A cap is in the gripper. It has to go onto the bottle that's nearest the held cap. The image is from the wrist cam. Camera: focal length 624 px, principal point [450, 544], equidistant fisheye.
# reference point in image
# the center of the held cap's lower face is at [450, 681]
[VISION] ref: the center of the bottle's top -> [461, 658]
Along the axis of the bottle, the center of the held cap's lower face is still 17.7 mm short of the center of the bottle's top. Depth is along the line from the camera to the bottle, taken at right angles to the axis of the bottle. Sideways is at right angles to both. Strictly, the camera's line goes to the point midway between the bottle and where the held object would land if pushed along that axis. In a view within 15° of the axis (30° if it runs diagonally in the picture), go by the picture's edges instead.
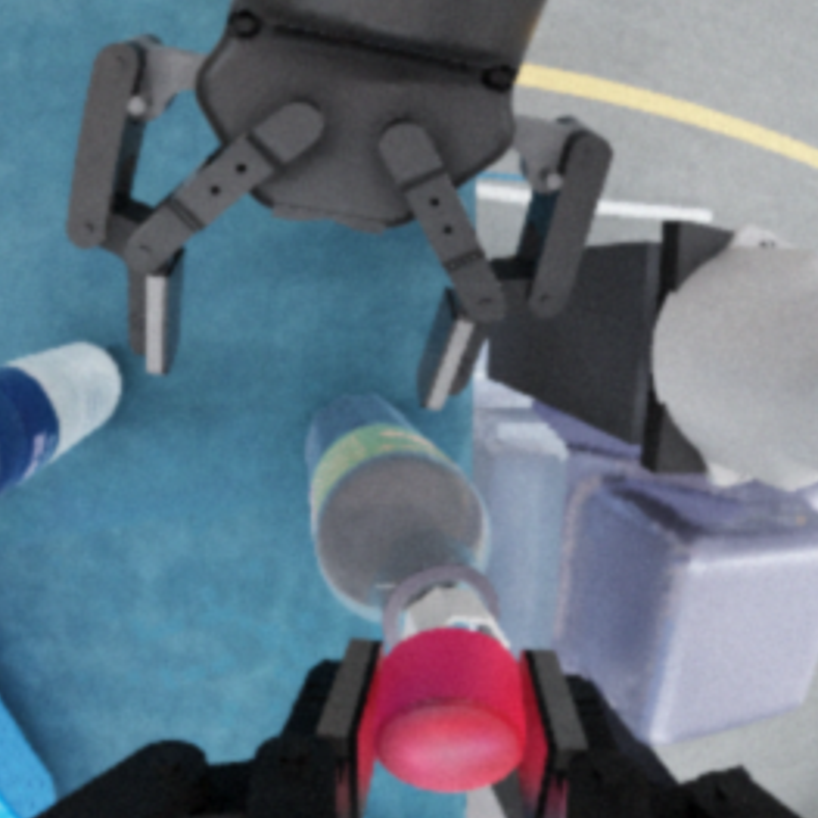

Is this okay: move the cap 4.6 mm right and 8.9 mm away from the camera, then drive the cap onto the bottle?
Not yet. Tilt the cap's back end 17° right and 3° towards the camera, pivoting on its leading end. Then make that move, and push it straight on.
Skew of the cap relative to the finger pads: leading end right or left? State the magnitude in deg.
1° left
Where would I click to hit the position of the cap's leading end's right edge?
[518, 664]
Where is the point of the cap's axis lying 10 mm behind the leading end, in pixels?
[449, 716]
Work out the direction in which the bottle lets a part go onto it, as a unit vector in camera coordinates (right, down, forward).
[-0.25, -0.38, 0.89]
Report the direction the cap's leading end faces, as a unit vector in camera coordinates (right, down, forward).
[0.01, -0.53, 0.85]
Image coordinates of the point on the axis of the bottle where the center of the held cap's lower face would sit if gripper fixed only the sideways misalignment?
[482, 701]
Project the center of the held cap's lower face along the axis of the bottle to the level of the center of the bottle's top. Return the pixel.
[431, 639]
